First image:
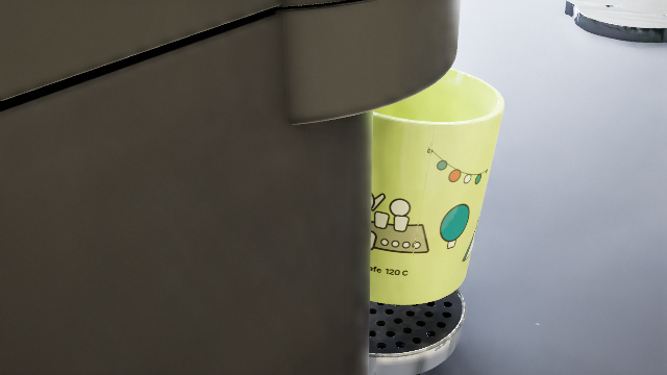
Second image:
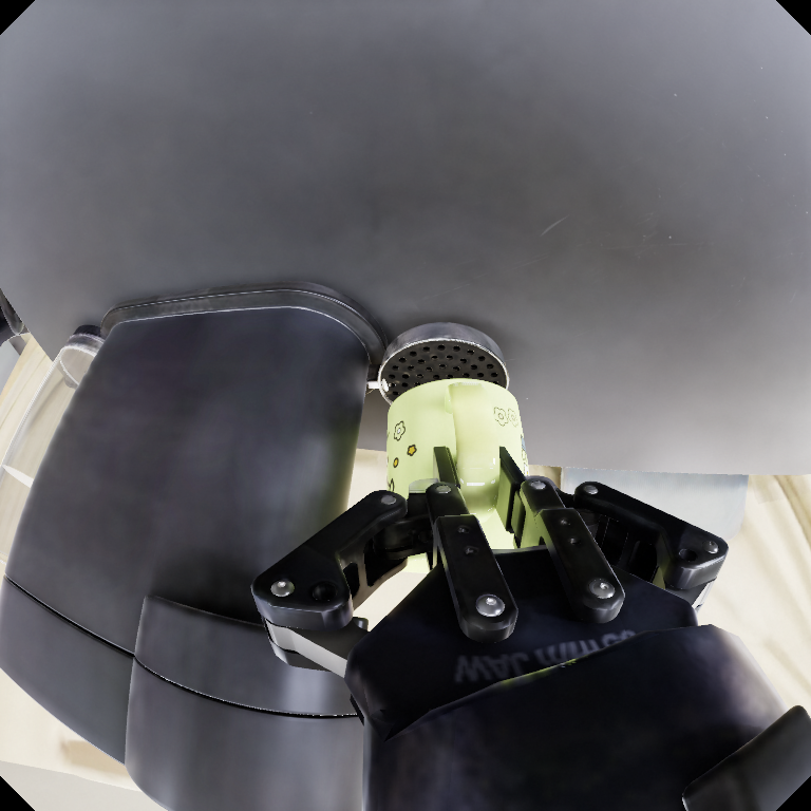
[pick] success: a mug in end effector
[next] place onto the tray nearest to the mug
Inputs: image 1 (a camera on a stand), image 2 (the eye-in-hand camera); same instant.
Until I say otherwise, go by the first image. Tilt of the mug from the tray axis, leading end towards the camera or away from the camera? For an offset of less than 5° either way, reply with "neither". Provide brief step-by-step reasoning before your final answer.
If it were straight, the mug would be seen about 56° from end-on
It's seen about 58° from end-on
Its tail end leans 58 - 56 = 2° away from the camera, so its leading end points towards the camera
Final answer: neither

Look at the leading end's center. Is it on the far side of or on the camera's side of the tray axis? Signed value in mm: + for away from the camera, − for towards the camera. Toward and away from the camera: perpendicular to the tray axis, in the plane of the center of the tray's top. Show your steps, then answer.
The first image: leading end at (387, 258), tray at (377, 304)
The second image: leading end at (453, 414), tray at (437, 385)
Let g be the gap along the axis, d the offset away from the first image's camera, and s the offset to the right in the first image
s ≈ 4.5 mm
In the first image it looks 24.3 mm out along the axis: 0.8 g + 0.61 d = 24.3
In the second image it looks 17.8 mm out along the axis: 0.79 g - 0.33 d + 0.52 s = 17.8
Solving: g = 23.4 mm, d = 9.2 mm
Final answer: 9.2

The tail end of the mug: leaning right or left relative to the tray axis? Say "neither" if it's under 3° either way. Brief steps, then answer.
Leading end at (387, 258)
50 mm back along its center line: (400, 174)
If it were straight, that would be at (389, 174)
The difference has a component of 10.4 px right
At about 2.02 px/mm, that's 10.4 / 2.02 = 5.1 mm
Its tail end leans asin(5.1 / 50) = 6° that way, so its leading end points left
Final answer: right

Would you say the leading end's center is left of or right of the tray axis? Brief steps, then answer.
Leading end at (387, 258), tray at (377, 304)
Gap along the axis ≈ 23.4 mm
Pushed straight on, it lands at (386, 294)
Its miss has a component of 8.4 px right
Scale that way ≈ 1.87 px/mm
Offset = 8.4 / 1.87 = 4.5 mm
Final answer: right
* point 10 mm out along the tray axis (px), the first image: (377, 289)
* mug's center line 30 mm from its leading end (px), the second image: (456, 457)
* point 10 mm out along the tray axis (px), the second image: (437, 397)
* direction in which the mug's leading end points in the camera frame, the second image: [0.00, -0.86, 0.51]
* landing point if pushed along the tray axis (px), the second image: (453, 385)

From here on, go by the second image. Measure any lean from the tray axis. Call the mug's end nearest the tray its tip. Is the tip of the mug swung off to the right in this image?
No.
